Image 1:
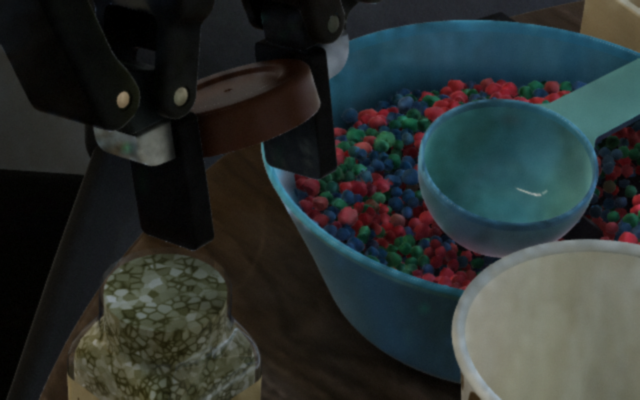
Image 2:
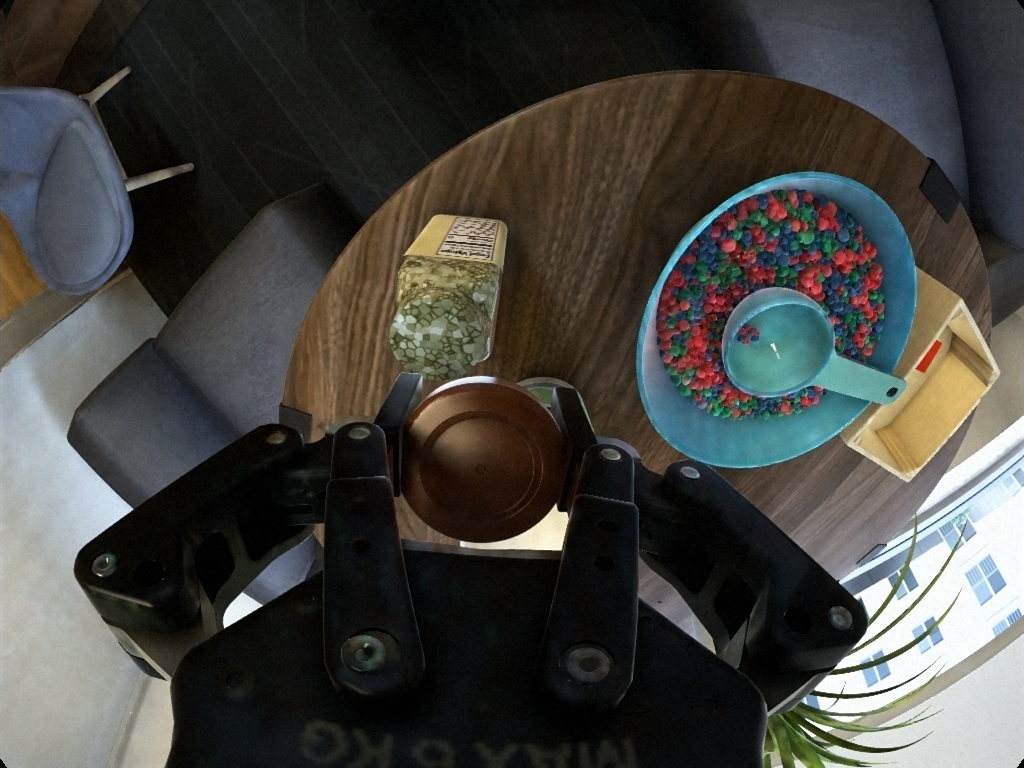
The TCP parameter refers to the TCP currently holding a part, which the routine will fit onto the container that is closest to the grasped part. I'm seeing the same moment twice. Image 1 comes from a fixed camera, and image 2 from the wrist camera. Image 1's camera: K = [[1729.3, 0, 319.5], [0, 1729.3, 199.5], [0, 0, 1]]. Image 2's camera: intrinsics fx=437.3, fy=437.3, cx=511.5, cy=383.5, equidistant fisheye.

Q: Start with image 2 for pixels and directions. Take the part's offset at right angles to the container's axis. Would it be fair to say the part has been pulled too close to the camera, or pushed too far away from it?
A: pushed

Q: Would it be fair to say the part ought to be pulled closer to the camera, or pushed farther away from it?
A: pulled

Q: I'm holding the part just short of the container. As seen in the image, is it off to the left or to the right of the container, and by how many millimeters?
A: To the right, 21.8 mm

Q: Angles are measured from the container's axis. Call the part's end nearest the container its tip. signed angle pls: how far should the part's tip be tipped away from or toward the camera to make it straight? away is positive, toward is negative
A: -26°

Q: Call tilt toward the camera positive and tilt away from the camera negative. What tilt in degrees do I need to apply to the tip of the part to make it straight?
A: +26°

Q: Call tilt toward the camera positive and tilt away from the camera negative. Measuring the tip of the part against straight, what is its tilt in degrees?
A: -26°
